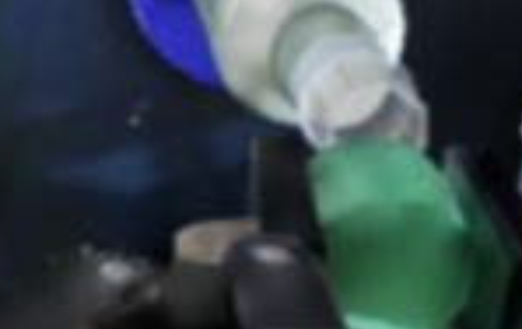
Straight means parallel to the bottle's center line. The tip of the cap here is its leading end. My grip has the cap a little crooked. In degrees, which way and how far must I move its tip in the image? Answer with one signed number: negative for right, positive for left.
6°
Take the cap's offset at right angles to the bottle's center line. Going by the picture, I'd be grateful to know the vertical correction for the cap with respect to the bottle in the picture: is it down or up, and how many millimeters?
Down, 1.9 mm
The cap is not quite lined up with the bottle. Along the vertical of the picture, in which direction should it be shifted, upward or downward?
Downward
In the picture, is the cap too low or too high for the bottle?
It's too high in the picture.
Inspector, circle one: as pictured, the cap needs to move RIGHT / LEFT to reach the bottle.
Right
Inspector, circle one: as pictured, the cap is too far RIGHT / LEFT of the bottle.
Left
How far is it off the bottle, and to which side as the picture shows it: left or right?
11.3 mm to the left
